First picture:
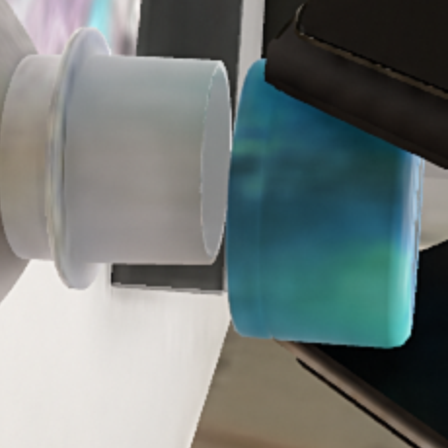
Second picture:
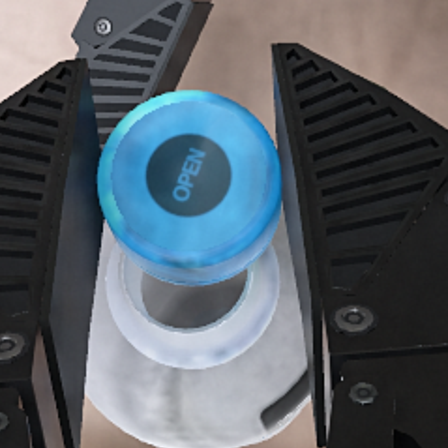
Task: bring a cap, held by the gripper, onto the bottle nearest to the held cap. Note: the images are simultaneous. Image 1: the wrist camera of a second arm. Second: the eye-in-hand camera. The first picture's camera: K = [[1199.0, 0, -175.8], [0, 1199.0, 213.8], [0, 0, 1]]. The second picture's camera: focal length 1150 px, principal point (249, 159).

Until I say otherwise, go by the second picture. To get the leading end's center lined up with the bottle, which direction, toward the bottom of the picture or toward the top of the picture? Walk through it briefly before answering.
Leading end at (194, 199), bottle at (187, 268)
Gap along the axis ≈ 5.3 mm
Pushed straight on, it lands at (196, 205)
Its miss has a component of 63.0 px toward the top of the picture
Scale that way ≈ 5.48 px/mm
Offset = 63.0 / 5.48 = 11.5 mm
Answer: down
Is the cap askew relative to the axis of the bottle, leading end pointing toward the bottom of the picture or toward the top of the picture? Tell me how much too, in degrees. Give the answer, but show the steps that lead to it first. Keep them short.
Leading end at (194, 199)
10 mm back along its center line: (191, 185)
If it were straight, that would be at (190, 186)
The difference has a component of 1.4 px toward the top of the picture
At about 5.8 px/mm, that's 1.4 / 5.8 = 0.2 mm
Its rear end leans asin(0.2 / 10) = 1° that way, so its leading end points toward the bottom of the picture
Answer: down, 1 deg
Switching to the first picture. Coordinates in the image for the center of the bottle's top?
(216, 162)
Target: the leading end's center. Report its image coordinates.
(249, 198)
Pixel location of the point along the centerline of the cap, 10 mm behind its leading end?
(346, 203)
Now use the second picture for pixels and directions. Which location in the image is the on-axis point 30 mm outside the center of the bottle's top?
(174, 239)
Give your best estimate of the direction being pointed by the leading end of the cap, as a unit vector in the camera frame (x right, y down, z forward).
[0.01, 0.27, 0.96]
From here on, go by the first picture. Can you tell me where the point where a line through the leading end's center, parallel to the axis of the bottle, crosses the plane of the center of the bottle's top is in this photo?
(200, 196)
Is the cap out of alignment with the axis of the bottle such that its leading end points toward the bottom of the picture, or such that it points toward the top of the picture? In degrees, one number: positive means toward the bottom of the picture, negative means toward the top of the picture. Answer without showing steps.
0
